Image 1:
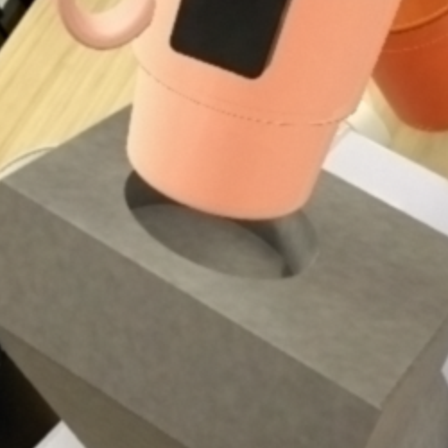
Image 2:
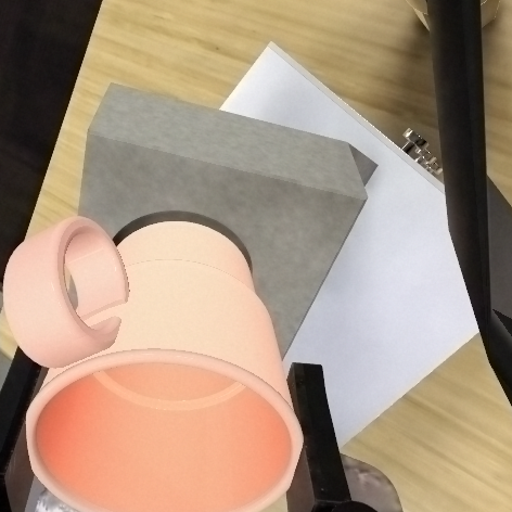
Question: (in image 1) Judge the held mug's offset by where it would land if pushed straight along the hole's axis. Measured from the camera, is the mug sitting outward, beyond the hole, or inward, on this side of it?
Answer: Outward
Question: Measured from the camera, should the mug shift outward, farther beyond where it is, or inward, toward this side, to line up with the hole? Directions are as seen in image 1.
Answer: Inward
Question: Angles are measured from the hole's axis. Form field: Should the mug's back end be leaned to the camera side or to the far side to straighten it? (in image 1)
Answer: The back end should be leaned 2° to the camera side.
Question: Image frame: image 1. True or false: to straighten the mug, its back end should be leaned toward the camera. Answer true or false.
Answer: true
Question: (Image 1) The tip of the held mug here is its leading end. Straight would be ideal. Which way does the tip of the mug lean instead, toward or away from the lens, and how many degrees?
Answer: Toward the lens, 2°
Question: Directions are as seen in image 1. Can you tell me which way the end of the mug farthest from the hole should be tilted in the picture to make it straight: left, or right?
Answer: Right
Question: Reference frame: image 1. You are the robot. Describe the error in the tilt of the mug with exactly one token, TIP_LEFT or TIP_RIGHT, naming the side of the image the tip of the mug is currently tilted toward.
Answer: TIP_RIGHT
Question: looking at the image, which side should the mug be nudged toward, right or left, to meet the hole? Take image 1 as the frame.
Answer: right
